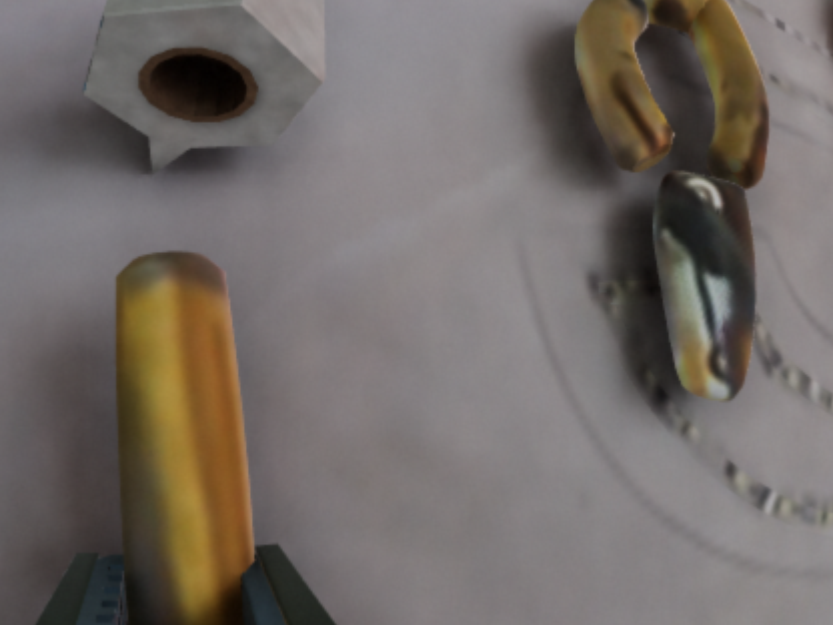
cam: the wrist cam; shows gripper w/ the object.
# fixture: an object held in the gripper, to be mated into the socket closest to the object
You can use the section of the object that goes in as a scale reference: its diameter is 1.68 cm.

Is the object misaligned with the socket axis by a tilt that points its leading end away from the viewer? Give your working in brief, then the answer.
If it were straight, the object would be seen about 68° from end-on
It's seen about 77° from end-on
Its tail end leans 77 - 68 = 9° away from the viewer, so its leading end points toward the viewer
Final answer: No
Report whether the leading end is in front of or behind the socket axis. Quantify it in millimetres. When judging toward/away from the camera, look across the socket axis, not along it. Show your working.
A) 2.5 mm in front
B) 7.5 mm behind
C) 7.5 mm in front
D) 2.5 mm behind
Leading end at x=172, y=258, socket at x=197, y=87
Gap along the axis ≈ 33.5 mm
Pushed straight in, it lands at x=198, y=78
Its miss has a component of 9.0 px toward the viewer
Scale that way ≈ 3.56 px/mm
Offset = 9.0 / 3.56 = 2.5 mm
Final answer: A
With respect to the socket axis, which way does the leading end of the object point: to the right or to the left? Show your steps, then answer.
Leading end at x=172, y=258
30 mm back along its center line: x=176, y=468
If it were straight, that would be at x=144, y=467
The difference has a component of 31.9 px to the right
At about 7.49 px/mm, that's 31.9 / 7.49 = 4.3 mm
Its tail end leans asin(4.3 / 30) = 8° that way, so its leading end points to the left
Final answer: Left
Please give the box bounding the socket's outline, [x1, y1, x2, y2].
[149, 54, 246, 116]
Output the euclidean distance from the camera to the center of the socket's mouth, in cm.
10.9 cm
